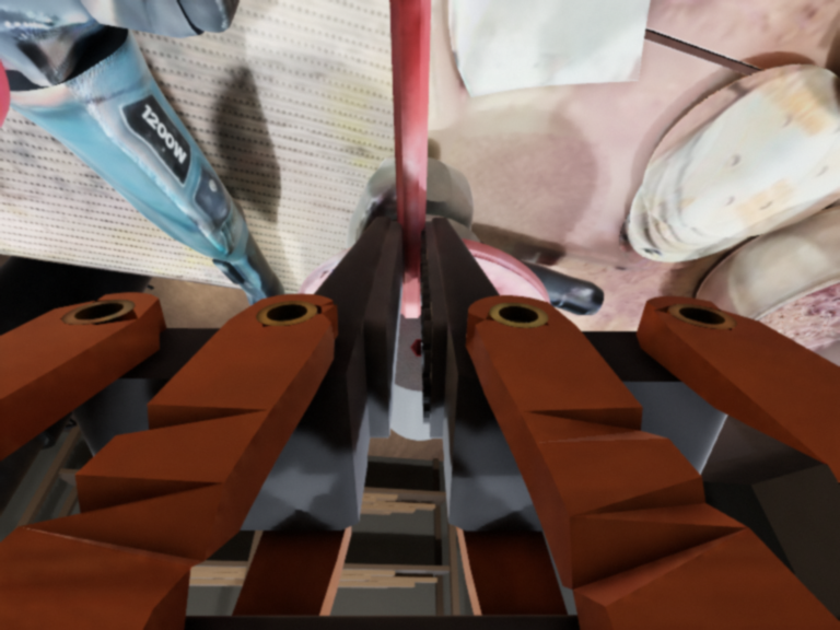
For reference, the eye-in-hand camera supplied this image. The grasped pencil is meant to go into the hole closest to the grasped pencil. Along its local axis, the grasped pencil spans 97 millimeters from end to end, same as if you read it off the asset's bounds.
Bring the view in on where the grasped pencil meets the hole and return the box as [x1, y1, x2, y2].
[320, 210, 500, 390]
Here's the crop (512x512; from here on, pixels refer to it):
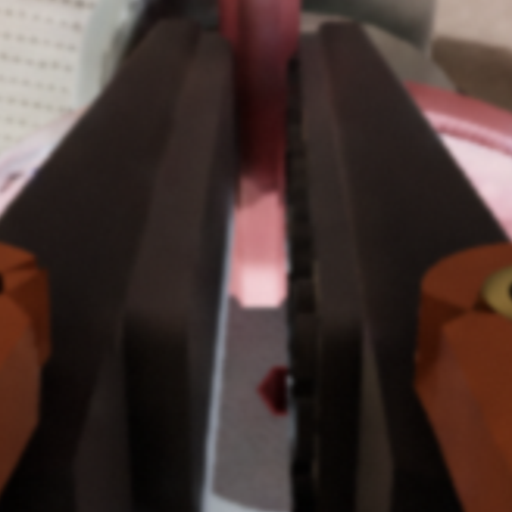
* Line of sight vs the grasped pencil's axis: 44.4 degrees

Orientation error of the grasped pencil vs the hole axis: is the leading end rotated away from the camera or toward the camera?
Toward

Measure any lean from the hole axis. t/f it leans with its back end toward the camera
false
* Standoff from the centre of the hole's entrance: 33.4 mm

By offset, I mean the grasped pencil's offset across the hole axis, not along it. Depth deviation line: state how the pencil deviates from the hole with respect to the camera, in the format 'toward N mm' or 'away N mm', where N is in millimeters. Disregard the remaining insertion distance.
toward 7.4 mm
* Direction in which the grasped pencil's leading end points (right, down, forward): [-0.01, 0.69, 0.72]
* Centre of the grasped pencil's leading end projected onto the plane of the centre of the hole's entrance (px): [260, 433]
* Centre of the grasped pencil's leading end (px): [260, 286]
